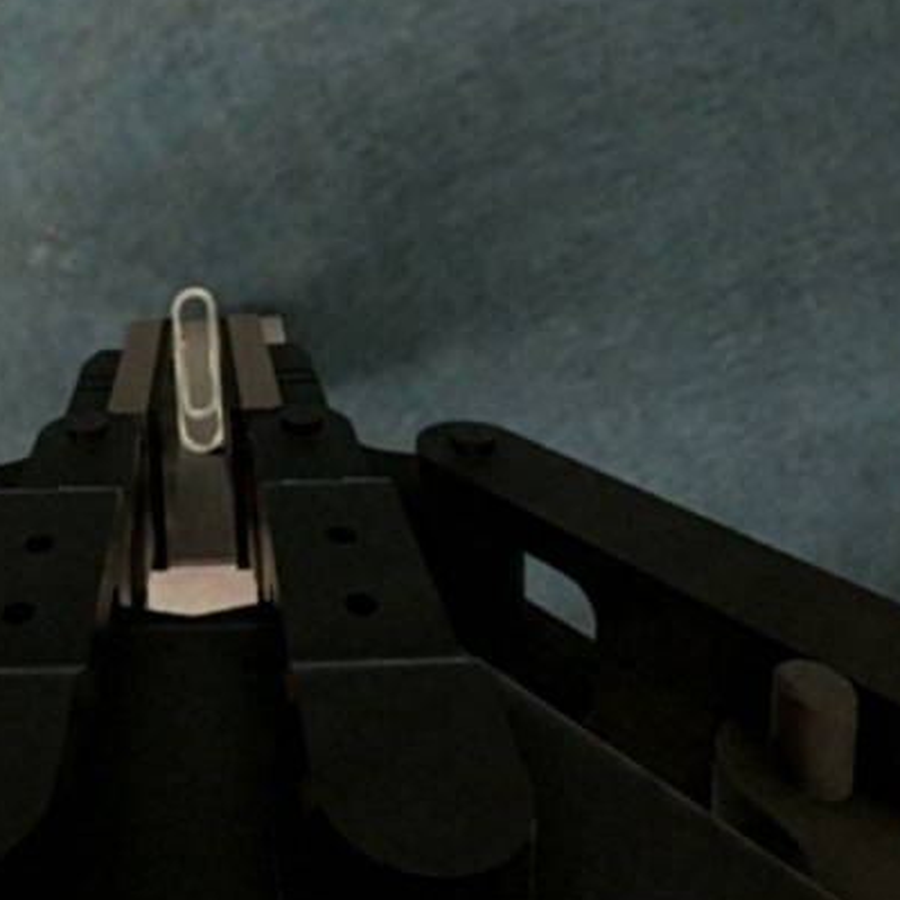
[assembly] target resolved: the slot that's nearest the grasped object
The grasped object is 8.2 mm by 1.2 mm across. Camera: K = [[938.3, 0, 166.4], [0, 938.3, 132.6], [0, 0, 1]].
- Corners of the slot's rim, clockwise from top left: [210, 447], [269, 444], [269, 452], [209, 455]
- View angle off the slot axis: 66°
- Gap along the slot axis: 0.0014 m
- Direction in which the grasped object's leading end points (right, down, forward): [0.05, 0.98, 0.17]
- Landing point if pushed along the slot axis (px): [204, 458]
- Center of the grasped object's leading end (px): [203, 450]
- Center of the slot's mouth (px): [239, 450]
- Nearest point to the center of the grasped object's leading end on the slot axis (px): [239, 442]
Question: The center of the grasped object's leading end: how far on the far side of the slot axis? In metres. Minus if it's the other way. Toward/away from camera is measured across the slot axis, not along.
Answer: -0.0023
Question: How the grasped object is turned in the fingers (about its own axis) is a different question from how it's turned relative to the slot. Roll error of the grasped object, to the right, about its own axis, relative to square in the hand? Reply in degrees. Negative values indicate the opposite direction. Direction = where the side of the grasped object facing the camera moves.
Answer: 16
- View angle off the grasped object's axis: 61°
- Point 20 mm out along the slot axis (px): [231, 336]
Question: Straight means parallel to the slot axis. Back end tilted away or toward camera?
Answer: toward
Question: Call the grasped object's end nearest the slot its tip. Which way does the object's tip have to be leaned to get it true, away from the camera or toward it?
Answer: Toward
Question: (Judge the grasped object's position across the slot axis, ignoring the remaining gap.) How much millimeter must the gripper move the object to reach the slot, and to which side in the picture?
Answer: 6.1 mm to the right
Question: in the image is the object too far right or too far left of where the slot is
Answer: too far left
